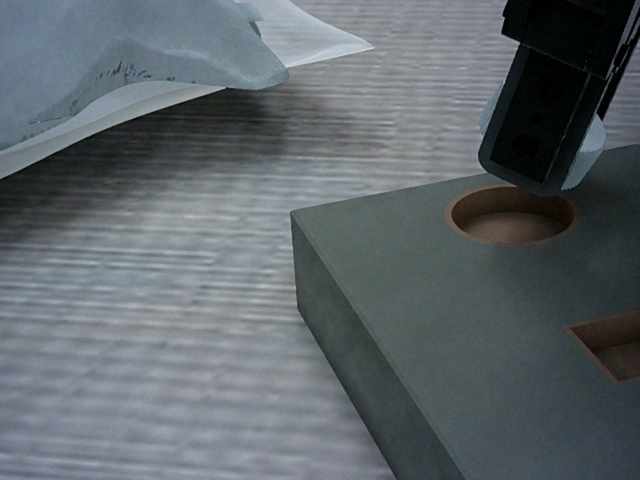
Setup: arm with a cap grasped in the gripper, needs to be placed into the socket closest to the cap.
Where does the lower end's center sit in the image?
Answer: (530, 146)
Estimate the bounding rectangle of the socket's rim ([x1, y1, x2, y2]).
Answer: [451, 186, 574, 242]
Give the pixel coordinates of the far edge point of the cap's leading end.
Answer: (535, 115)
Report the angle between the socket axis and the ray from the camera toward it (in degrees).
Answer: 62
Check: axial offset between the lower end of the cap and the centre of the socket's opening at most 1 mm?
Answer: No
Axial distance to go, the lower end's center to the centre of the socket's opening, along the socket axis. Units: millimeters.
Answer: 16.5 mm
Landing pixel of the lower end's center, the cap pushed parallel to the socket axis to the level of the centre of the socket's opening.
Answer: (529, 203)
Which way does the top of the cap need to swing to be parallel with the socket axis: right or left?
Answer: Left
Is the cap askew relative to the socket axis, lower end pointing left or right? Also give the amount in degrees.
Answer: 31 degrees left
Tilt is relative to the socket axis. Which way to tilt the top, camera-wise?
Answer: Away from the camera.
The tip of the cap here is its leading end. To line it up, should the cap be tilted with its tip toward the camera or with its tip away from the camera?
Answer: Tilt it 10° with its tip toward the camera.
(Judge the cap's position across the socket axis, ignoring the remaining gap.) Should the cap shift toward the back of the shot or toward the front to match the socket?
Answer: Toward the front
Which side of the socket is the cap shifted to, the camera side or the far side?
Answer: The far side, 5.7 mm.
